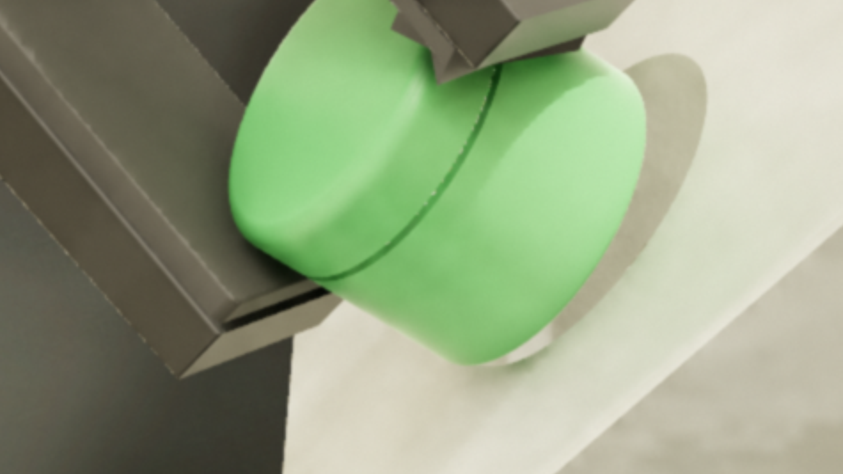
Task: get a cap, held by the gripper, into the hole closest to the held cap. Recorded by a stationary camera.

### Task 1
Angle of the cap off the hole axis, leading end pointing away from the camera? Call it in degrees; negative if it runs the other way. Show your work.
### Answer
Leading end at (535, 217)
20 mm back along its center line: (373, 116)
If it were straight, that would be at (375, 100)
The difference has a component of 6.4 px closer to the camera
At about 3.75 px/mm, that's 6.4 / 3.75 = 1.7 mm
Its tail end leans asin(1.7 / 20) = 5° that way, so its leading end points farther from the camera
Answer: 5
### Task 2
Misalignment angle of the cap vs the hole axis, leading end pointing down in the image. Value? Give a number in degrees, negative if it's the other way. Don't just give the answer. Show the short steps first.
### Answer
Leading end at (535, 217)
20 mm back along its center line: (373, 116)
If it were straight, that would be at (375, 100)
The difference has a component of 14.0 px down in the image
At about 10.75 px/mm, that's 14.0 / 10.75 = 1.3 mm
Its tail end leans asin(1.3 / 20) = 4° that way, so its leading end points up in the image
Answer: -4
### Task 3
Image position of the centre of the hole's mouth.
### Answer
(580, 208)
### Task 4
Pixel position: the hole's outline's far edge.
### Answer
(523, 167)
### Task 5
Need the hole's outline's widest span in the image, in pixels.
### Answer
373 px
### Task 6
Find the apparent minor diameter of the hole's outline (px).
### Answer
145 px
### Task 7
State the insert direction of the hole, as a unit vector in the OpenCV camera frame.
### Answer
[0.75, 0.53, 0.39]
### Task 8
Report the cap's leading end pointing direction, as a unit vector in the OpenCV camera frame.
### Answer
[0.76, 0.46, 0.46]
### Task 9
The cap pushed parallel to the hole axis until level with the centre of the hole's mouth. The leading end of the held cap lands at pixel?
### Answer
(560, 235)
